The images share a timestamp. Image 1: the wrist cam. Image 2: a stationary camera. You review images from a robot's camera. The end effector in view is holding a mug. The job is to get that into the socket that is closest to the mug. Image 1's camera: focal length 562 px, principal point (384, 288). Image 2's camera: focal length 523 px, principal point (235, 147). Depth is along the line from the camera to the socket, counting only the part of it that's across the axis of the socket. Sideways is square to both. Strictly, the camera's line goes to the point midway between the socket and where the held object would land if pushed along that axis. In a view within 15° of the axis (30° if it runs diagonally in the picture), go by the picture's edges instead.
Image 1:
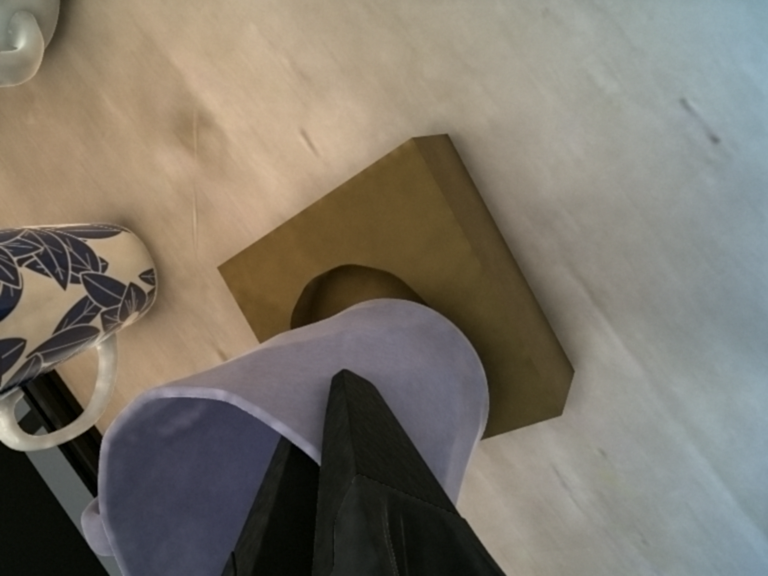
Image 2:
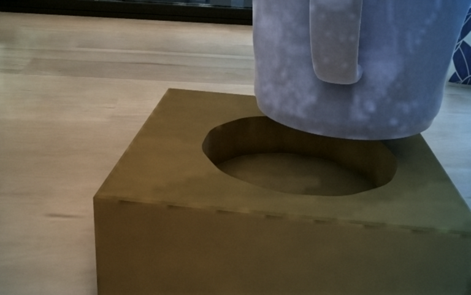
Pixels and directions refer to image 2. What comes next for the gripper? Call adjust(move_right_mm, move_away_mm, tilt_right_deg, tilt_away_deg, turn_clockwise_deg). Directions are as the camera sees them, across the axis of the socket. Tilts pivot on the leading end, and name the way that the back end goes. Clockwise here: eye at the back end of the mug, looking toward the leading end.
adjust(-14.3, -18.2, 1, 0, 0)
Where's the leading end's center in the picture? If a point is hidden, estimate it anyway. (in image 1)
(401, 383)
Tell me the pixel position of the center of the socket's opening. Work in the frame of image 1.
(364, 349)
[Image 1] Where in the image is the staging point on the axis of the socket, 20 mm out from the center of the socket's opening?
(340, 368)
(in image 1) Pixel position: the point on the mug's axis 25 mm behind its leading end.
(373, 412)
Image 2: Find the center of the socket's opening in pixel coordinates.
(298, 149)
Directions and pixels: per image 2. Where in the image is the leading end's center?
(342, 106)
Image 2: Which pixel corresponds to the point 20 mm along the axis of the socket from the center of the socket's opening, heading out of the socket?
(305, 98)
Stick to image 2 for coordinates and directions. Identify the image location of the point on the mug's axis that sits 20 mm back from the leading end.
(349, 56)
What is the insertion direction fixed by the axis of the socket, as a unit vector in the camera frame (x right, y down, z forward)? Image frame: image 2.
[-0.07, 0.92, 0.40]
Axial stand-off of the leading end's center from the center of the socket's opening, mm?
13 mm
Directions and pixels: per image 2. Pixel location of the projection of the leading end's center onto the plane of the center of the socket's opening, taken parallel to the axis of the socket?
(338, 136)
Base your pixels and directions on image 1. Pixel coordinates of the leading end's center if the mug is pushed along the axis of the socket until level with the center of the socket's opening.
(414, 370)
